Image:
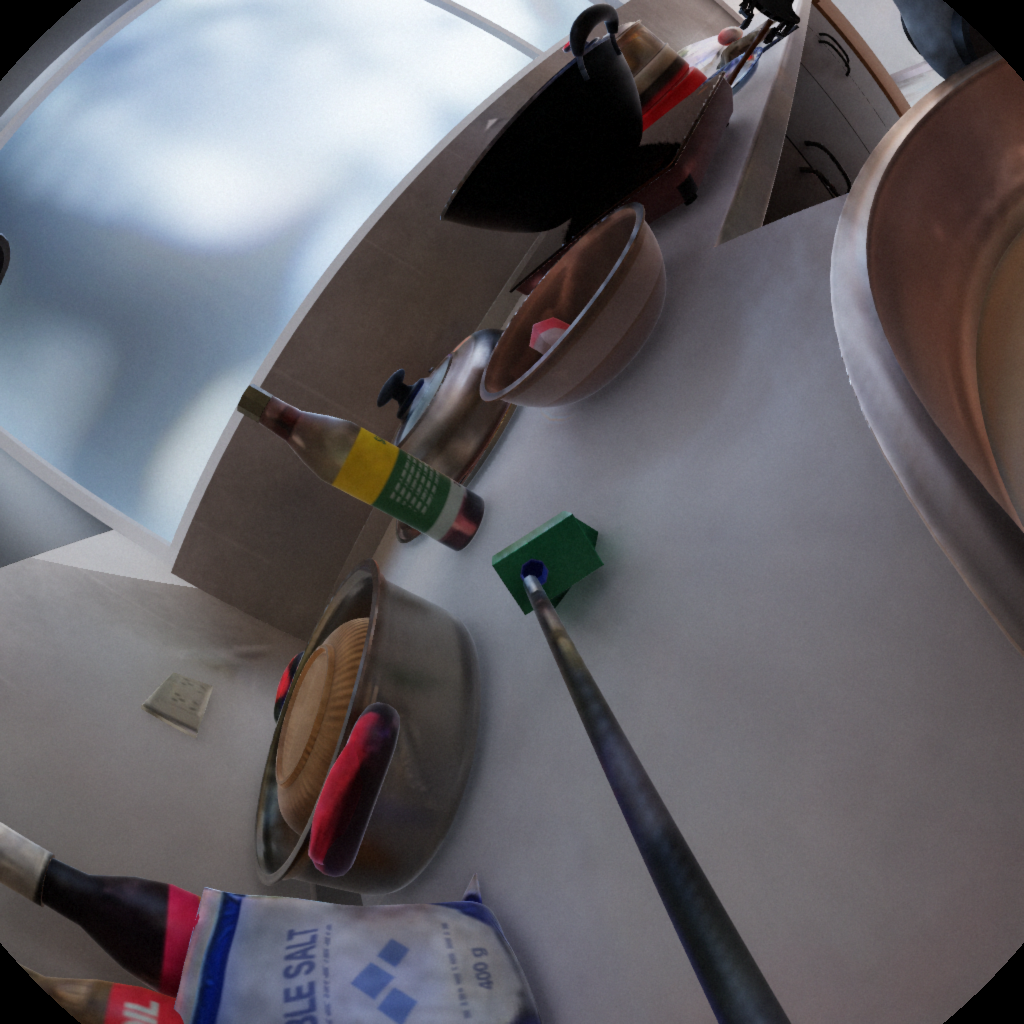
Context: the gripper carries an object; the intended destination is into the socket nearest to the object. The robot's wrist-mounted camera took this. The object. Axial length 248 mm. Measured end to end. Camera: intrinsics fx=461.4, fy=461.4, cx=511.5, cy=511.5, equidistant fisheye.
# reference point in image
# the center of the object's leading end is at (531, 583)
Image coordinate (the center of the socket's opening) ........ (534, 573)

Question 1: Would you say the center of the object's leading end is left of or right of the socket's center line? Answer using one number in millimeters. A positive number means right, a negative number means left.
-2.1
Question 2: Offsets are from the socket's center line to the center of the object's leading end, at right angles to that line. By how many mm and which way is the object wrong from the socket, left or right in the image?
2.1 mm left
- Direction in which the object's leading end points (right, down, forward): [-0.07, -0.08, 0.99]
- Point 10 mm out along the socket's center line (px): (536, 577)
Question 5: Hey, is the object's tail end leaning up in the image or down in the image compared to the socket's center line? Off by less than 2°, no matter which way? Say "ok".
ok
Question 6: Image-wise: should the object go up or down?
Up
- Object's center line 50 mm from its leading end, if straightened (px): (542, 612)
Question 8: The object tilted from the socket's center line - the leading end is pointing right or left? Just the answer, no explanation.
Left
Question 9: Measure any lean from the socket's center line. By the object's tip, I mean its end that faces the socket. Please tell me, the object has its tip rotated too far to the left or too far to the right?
Too far to the left.
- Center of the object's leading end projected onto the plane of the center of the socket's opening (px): (529, 580)
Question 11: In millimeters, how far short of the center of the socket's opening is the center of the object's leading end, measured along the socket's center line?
Hard to tell from nearly end-on: probably 0 to 15 mm. A look from the side would settle it.
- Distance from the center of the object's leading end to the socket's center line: 3.9 mm
